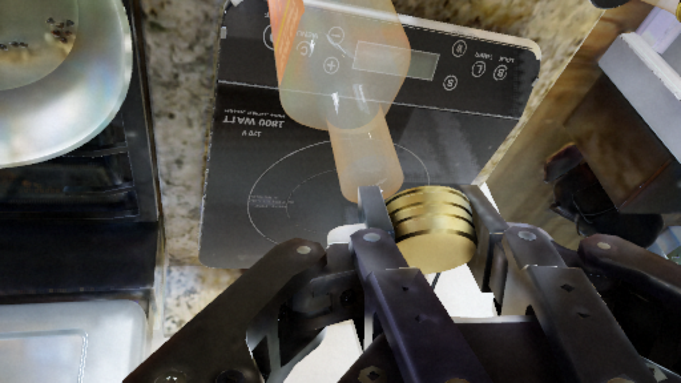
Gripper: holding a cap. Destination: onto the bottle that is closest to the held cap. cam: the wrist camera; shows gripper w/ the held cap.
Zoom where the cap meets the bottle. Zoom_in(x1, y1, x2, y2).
zoom_in(270, 50, 540, 320)
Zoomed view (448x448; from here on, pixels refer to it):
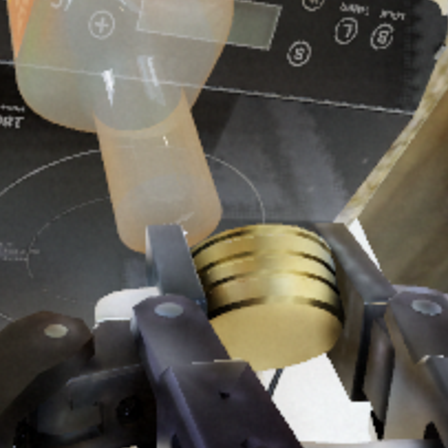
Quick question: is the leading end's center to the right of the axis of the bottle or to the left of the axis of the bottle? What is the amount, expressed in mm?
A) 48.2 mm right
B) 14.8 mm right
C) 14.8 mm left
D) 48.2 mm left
B
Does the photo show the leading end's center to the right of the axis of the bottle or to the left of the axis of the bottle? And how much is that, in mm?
Right, 14.8 mm
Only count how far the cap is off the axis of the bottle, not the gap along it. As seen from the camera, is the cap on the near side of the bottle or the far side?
near
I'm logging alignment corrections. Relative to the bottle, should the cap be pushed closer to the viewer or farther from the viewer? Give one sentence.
It should be pushed farther from the viewer.
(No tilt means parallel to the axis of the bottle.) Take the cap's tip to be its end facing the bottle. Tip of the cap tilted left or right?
Right
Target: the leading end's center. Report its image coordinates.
(254, 266)
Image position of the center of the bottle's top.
(169, 221)
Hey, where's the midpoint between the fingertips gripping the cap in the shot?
(241, 265)
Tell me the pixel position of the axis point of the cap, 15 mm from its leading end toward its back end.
(264, 332)
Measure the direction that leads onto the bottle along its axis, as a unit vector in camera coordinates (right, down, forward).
[-0.16, -0.78, 0.61]
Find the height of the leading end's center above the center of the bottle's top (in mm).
23.4 mm
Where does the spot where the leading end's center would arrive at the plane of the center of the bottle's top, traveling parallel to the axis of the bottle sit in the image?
(226, 182)
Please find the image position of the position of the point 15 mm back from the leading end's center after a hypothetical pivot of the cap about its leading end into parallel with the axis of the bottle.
(275, 329)
